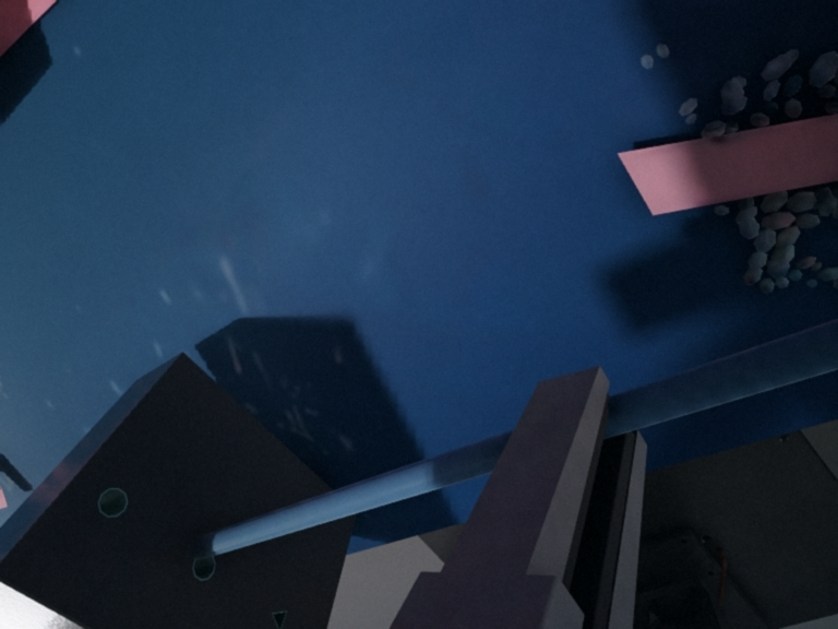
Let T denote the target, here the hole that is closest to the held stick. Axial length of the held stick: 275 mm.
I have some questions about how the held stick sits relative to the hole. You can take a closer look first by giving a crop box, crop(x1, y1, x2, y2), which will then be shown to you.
crop(120, 480, 240, 600)
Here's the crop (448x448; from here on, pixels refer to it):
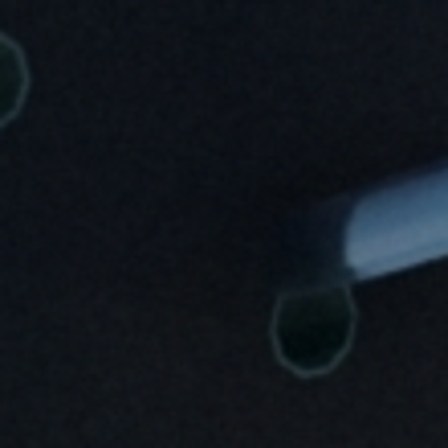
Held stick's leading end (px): (298,253)
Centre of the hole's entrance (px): (314,322)
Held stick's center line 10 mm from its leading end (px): (365,232)
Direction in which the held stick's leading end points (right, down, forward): [-0.78, 0.41, 0.47]
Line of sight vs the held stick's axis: 31 degrees
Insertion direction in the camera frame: [-0.82, 0.41, 0.40]
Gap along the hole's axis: 3 mm
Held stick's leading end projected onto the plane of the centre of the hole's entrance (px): (279,260)
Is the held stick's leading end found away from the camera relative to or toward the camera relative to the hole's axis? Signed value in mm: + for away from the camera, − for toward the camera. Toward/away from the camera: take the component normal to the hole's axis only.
-3
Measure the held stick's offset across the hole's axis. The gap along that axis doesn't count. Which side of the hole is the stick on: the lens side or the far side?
the lens side
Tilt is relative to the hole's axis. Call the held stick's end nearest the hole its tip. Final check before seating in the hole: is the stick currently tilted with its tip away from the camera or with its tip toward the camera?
It is tilted with its tip 5° away from the camera.
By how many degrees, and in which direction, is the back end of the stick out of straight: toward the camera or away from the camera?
5°, toward the camera
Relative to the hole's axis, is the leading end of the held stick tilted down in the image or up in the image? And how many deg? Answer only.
1 degree up
